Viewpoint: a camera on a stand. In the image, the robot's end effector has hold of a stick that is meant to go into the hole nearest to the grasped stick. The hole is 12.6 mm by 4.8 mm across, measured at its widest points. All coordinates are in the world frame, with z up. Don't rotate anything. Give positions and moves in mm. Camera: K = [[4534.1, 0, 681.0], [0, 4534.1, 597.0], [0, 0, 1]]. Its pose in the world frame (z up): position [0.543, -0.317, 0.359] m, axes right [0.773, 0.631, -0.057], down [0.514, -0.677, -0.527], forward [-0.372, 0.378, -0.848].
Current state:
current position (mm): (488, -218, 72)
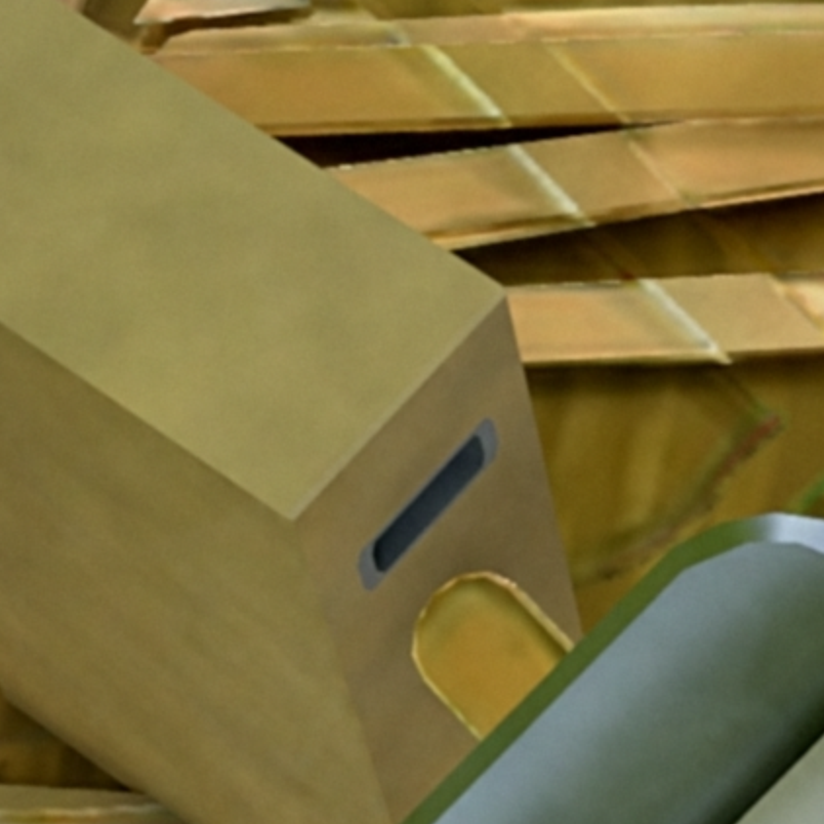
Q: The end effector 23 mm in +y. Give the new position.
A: (488, -195, 72)
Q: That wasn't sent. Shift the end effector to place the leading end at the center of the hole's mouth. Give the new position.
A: (480, -210, 67)
